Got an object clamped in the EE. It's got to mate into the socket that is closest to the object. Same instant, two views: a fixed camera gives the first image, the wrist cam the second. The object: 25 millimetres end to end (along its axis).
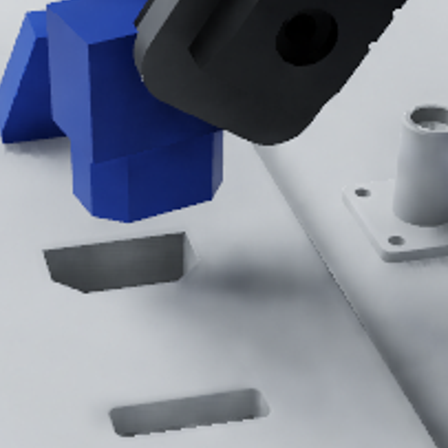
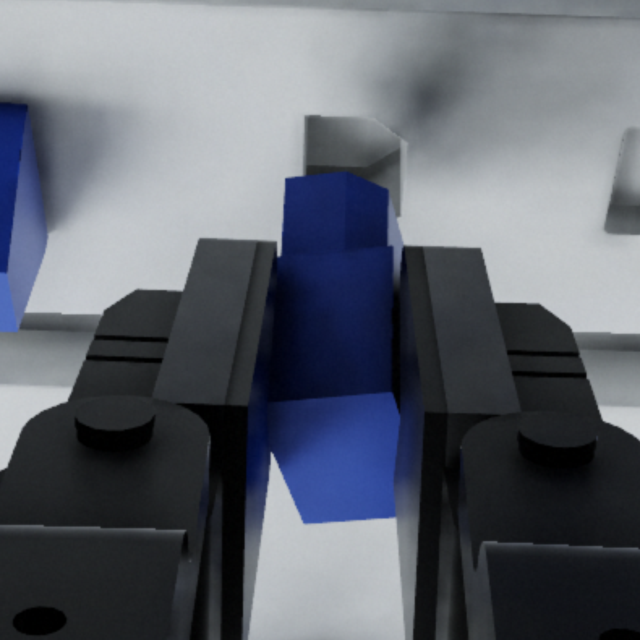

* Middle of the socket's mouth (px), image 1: x=122, y=262
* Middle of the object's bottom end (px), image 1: x=153, y=193
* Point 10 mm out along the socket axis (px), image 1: x=122, y=196
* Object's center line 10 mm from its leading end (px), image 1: x=152, y=122
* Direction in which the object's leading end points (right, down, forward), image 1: [0.07, 0.84, 0.54]
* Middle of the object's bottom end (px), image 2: x=351, y=229
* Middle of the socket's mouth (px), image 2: x=353, y=179
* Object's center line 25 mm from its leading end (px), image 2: x=345, y=458
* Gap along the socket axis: 10 mm
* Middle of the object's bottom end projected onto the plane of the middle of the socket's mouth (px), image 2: x=353, y=153
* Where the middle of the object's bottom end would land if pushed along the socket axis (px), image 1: x=153, y=258
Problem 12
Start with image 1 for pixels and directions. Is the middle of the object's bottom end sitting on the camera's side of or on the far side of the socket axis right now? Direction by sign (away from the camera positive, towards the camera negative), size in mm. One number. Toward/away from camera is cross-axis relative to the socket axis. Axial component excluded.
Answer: 1
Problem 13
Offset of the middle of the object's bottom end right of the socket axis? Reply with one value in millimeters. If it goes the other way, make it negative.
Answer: 4
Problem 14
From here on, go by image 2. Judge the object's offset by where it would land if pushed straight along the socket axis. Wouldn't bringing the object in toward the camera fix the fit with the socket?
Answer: No
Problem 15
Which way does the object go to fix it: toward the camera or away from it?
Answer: Away from the camera, 4 mm.
